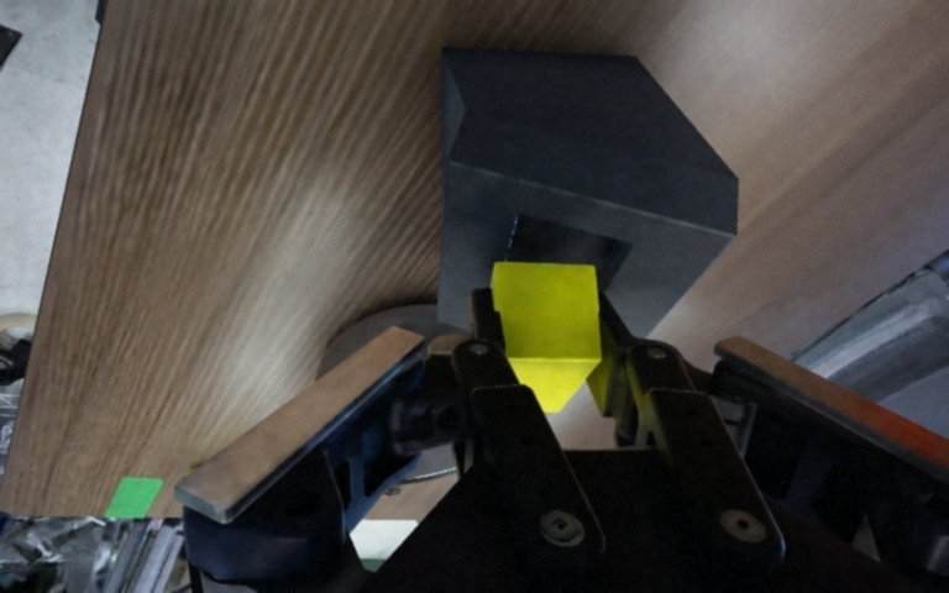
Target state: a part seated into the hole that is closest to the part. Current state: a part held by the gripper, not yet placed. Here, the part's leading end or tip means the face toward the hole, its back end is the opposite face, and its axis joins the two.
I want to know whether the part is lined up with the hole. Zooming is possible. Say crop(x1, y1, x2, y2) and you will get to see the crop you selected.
crop(440, 120, 740, 420)
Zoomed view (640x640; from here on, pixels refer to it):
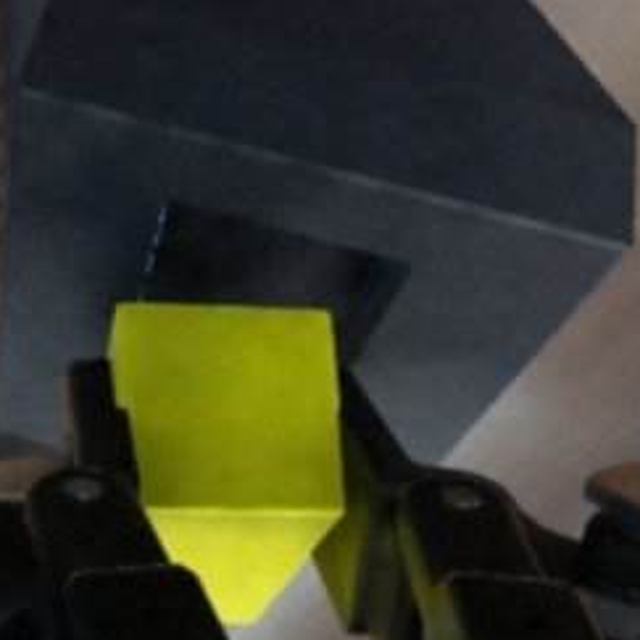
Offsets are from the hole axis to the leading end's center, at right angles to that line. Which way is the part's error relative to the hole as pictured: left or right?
Left
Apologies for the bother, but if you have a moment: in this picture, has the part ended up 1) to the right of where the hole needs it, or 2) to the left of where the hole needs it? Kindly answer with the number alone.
2
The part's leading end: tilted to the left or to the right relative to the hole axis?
left
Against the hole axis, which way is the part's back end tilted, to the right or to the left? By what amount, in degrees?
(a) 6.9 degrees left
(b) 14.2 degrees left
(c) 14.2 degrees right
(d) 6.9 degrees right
c
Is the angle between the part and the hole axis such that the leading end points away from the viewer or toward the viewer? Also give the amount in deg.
4.2 degrees toward
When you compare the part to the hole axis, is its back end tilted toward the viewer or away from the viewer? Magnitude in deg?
4.2 degrees away
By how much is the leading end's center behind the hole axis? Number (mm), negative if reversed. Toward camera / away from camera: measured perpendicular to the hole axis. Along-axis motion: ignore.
0.4
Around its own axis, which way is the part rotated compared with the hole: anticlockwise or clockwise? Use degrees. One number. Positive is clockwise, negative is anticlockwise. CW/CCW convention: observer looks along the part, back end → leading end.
-1.2
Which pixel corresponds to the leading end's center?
(190,394)
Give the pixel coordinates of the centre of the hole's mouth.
(239,348)
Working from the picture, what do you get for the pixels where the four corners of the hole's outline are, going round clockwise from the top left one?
(166,198), (415,264), (294,460), (110,410)
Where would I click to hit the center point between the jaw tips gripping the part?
(202,421)
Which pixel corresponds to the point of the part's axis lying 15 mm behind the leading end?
(194,484)
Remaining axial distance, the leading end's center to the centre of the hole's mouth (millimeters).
9.9 mm
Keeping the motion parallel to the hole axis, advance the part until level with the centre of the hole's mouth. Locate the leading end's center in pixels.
(203,341)
